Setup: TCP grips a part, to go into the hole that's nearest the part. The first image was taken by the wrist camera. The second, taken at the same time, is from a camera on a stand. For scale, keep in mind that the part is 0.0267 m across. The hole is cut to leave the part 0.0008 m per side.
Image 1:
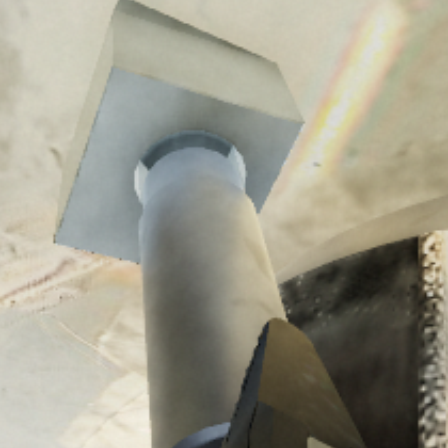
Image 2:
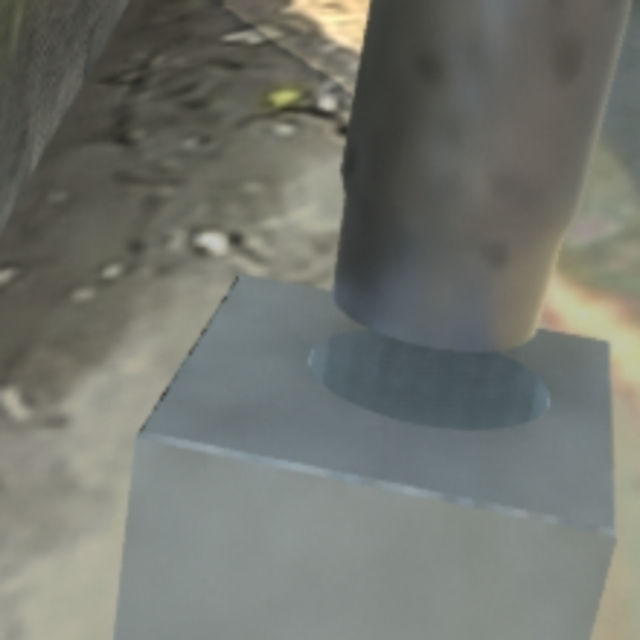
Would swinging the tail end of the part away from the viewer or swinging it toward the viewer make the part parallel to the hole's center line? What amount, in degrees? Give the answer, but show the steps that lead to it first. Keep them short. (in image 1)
If it were straight, the part would be seen about 33° from end-on
It's seen about 35° from end-on
Its tail end leans 35 - 33 = 2° away from the viewer, so its leading end points toward the viewer
So: Toward, 2°
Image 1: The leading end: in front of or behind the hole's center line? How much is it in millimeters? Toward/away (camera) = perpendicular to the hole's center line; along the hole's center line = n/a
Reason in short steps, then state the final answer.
Image 1: leading end at (192, 189), hole at (190, 179)
Image 2: leading end at (433, 308), hole at (428, 376)
Let g be the gap along the axis, d the offset away from image 1's camera, and s the offset to the right in image 1
s ≈ 0.0 mm
In image 1 it looks 2.4 mm out along the axis: 0.54 g + 0.84 d = 2.4
In image 2 it looks 7.9 mm out along the axis: 0.92 g - 0.34 d + 0.17 s = 7.9
Solving: g = 7.8 mm, d = -2.2 mm
So: In front, 2.2 mm
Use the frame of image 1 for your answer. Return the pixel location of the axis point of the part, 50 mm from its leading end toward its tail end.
(217, 341)
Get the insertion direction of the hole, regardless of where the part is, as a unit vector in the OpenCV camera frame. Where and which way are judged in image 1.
[-0.07, -0.55, 0.84]
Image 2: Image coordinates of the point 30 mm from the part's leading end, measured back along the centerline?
(487, 54)
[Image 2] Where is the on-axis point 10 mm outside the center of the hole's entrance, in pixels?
(444, 297)
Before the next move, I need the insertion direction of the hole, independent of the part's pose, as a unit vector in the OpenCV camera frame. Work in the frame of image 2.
[-0.10, 0.90, 0.43]
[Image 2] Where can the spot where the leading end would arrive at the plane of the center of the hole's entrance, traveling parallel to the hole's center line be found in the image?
(421, 369)
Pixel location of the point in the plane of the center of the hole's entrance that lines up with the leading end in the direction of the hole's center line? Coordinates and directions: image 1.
(189, 172)
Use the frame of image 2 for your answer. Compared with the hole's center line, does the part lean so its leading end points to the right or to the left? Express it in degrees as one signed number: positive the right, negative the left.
-1
